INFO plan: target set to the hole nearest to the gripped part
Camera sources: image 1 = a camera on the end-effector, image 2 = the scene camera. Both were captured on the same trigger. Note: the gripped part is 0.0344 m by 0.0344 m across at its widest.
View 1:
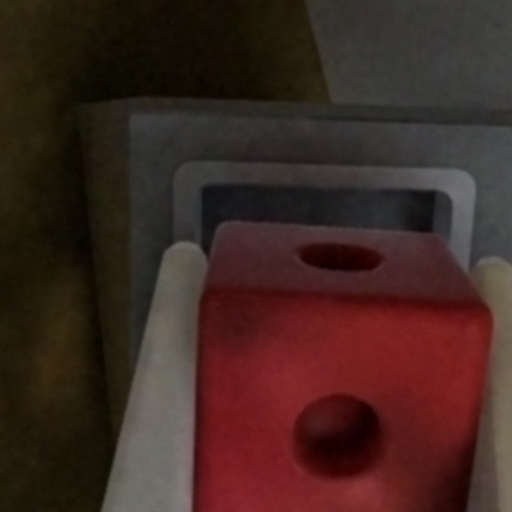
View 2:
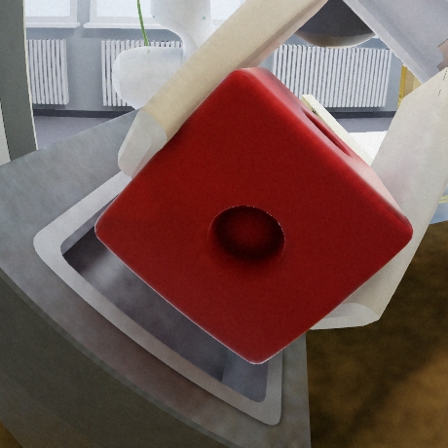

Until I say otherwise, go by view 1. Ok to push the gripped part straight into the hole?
Not yet. Move the gripped part 3 mm toward the viewer. Then guide it straight in.
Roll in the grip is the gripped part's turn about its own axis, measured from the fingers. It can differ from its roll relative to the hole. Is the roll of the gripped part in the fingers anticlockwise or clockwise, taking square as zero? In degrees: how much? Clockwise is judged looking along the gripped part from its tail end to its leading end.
Clockwise, 1 deg
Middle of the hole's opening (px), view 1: (319,309)
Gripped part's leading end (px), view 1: (322,330)
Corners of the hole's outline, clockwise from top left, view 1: (195,182), (454,190), (433,425), (193,420)
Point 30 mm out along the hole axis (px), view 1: (334,389)
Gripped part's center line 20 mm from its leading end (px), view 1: (330,385)
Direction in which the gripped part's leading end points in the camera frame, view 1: [-0.03, -0.30, 0.95]
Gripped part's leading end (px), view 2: (195,261)
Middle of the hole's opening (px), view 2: (190,274)
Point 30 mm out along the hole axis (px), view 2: (306,162)
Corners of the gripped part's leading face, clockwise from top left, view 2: (85,233), (157,174), (268,273), (255,372)
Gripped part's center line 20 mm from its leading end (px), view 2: (267,191)
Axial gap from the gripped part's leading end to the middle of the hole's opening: 1 mm
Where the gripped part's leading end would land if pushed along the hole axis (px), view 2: (192,264)
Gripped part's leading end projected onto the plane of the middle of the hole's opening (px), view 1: (321,328)
